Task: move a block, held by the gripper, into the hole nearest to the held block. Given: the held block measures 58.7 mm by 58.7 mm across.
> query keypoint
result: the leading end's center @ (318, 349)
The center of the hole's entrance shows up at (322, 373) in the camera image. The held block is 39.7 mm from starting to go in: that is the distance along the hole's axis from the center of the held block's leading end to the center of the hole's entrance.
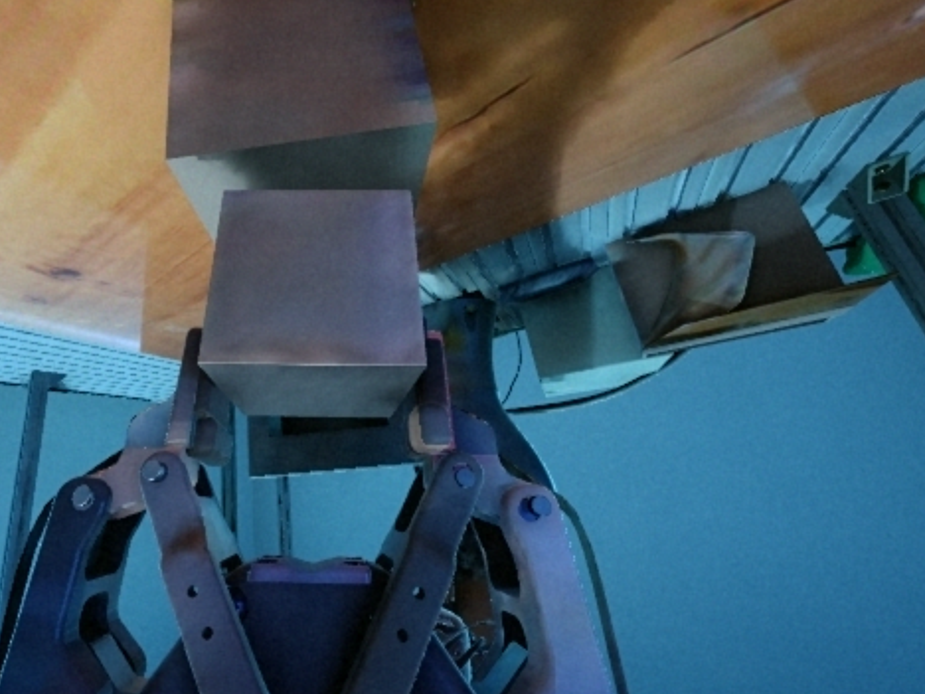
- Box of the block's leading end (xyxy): [243, 289, 390, 418]
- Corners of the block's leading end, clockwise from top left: (255, 289), (383, 290), (390, 418), (243, 415)
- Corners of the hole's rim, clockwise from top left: (264, 326), (373, 313), (388, 425), (268, 437)
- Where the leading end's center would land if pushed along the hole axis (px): (326, 372)
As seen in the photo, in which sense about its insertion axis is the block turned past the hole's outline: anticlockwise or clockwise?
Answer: clockwise
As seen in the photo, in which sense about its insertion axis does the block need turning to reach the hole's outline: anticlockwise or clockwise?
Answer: anticlockwise
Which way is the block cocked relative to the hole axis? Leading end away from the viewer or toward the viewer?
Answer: Toward
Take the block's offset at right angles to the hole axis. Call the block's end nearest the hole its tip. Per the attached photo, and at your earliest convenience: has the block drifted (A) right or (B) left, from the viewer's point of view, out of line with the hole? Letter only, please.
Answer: A
